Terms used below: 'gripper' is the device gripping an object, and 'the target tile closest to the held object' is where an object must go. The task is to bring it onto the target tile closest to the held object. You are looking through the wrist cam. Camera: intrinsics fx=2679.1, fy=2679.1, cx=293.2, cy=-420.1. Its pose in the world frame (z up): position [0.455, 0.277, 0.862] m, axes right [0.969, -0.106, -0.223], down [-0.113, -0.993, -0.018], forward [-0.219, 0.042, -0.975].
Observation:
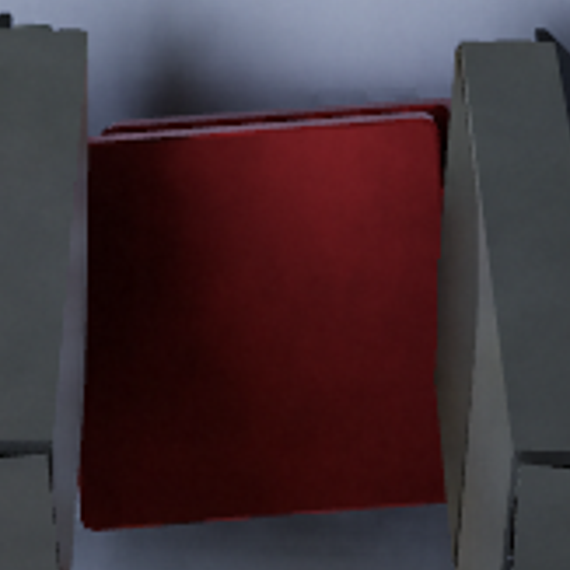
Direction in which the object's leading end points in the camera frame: [-0.04, 0.05, 1.00]
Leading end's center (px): (259, 314)
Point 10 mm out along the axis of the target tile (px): (256, 336)
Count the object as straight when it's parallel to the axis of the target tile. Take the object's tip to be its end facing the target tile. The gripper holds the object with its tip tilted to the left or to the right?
The tip is tilted to the left.
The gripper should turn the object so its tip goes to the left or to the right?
So the tip goes to the right.
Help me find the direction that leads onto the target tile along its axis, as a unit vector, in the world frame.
[0.00, 0.00, -1.00]
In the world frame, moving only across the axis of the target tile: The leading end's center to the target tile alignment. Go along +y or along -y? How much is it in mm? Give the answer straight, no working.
1 mm -y
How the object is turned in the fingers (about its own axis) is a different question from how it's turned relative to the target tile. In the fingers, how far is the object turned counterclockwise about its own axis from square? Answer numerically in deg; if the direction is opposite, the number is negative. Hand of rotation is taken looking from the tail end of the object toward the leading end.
5
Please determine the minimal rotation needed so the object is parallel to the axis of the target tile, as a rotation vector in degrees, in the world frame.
[0, -15, 0]
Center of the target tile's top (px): (289, 299)
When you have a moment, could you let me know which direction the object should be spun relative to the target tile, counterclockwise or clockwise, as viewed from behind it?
Counterclockwise
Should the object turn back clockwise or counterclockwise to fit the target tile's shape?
counterclockwise
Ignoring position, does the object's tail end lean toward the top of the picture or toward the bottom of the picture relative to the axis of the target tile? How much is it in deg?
2° up
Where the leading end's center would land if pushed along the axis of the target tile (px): (280, 291)
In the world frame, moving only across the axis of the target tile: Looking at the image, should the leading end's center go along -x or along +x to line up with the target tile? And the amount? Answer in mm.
1 mm +x
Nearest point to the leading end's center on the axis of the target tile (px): (269, 322)
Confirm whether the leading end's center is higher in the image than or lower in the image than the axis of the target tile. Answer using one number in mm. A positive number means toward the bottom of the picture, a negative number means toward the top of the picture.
0
